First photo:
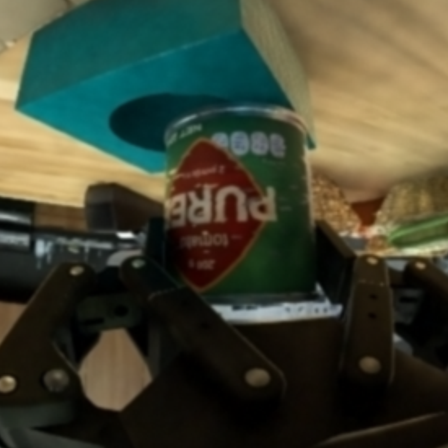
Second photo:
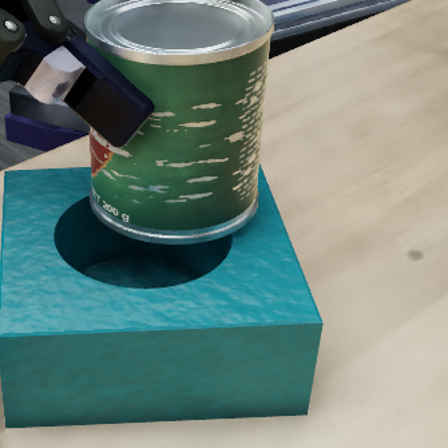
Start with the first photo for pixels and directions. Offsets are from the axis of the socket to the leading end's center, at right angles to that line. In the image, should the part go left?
Yes
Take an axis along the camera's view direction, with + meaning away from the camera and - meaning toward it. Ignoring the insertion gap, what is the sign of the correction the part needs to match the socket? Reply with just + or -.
-
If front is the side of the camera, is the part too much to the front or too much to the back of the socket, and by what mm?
Too much to the back, 4 mm.
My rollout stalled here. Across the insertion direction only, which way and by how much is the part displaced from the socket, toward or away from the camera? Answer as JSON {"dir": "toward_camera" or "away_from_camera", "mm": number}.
{"dir": "away_from_camera", "mm": 4}
